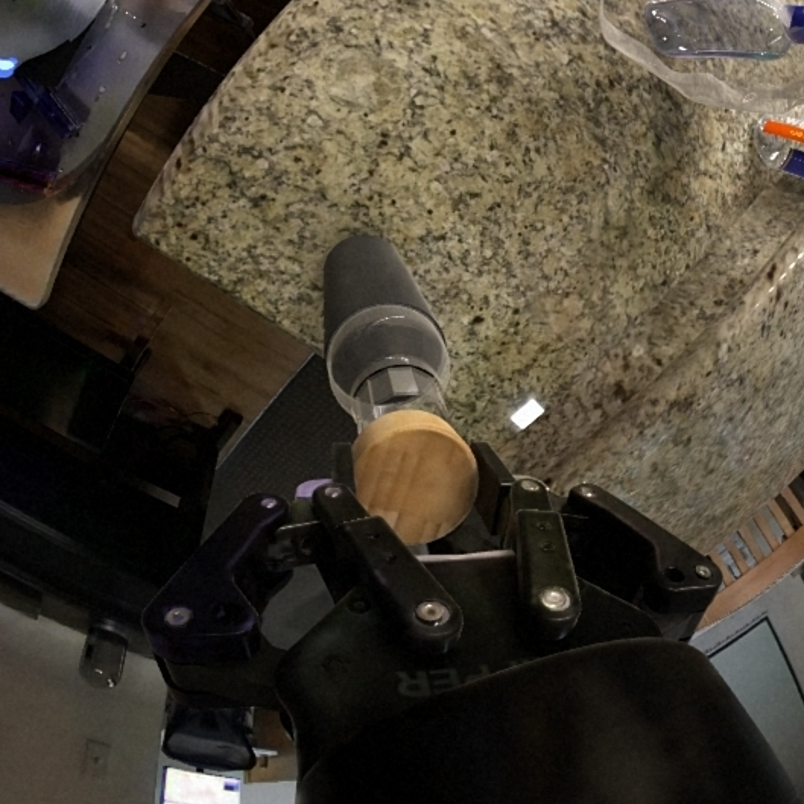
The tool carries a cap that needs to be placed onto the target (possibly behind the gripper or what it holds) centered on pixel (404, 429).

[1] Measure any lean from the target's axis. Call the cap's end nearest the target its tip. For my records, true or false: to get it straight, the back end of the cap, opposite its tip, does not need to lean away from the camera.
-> False
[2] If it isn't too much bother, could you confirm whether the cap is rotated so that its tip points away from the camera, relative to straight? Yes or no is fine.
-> Yes
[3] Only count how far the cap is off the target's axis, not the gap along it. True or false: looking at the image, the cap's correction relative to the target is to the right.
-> True
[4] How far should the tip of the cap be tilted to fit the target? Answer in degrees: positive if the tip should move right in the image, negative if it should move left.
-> +4°
